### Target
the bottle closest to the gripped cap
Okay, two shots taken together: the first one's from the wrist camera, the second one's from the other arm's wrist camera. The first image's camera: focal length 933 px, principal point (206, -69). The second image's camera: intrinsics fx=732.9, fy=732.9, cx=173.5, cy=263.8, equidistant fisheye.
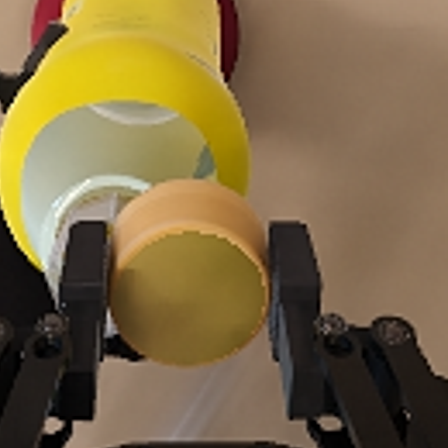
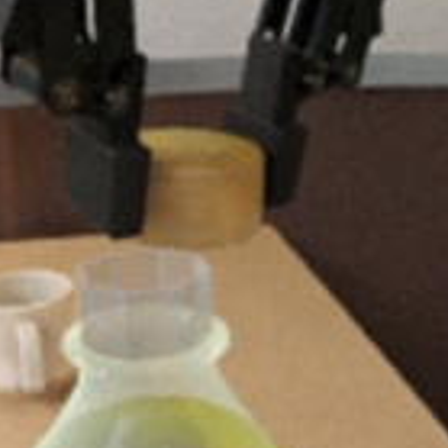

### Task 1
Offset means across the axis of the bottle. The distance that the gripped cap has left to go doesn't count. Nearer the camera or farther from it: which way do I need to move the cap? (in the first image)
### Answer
Farther from it.
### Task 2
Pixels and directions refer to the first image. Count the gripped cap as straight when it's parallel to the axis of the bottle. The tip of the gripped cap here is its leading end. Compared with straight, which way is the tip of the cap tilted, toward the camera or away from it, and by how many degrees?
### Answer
Toward the camera, 7°
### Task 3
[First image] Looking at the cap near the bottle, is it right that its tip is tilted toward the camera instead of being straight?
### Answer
Yes
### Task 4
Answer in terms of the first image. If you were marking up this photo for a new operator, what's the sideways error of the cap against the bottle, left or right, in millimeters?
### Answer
Right, 15.5 mm
